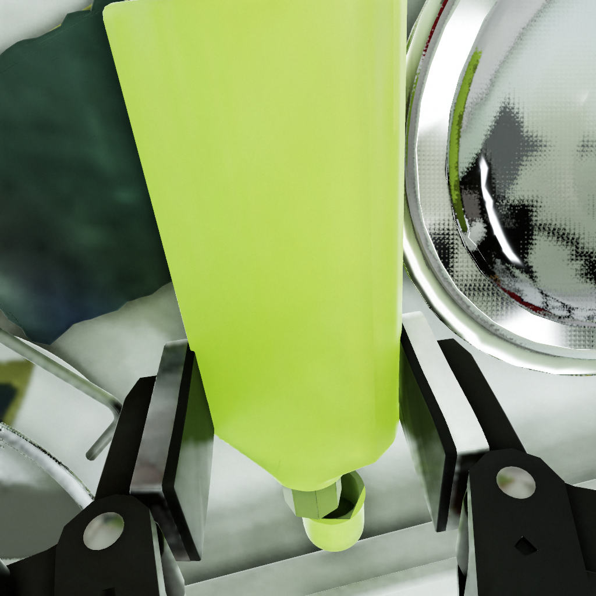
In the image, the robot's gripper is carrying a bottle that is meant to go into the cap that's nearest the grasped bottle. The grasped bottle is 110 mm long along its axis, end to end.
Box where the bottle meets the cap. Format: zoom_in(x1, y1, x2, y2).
zoom_in(140, 286, 450, 596)
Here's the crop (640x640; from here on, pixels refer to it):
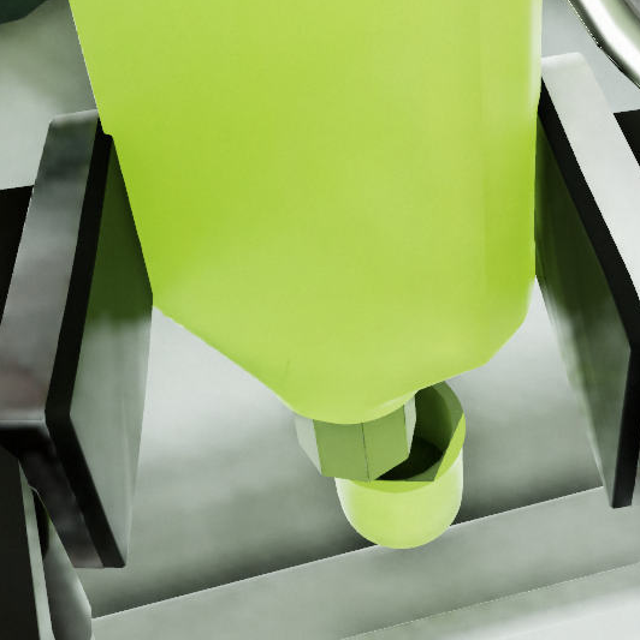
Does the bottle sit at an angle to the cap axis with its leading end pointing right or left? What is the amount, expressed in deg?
Left, 1°
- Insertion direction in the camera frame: [0.10, 0.79, 0.60]
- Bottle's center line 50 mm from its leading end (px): [316, 104]
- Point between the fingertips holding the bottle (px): [321, 130]
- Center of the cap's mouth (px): [393, 424]
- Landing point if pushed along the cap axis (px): [366, 487]
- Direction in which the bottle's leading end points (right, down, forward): [0.10, 0.84, 0.53]
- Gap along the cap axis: 13.4 mm
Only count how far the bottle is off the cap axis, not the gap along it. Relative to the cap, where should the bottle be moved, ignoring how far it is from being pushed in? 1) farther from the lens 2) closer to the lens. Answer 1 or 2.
1
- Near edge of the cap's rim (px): [401, 480]
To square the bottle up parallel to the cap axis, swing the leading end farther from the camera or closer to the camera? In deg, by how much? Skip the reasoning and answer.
Farther, 5°
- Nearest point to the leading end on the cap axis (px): [386, 366]
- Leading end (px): [357, 430]
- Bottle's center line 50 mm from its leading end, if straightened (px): [311, 131]
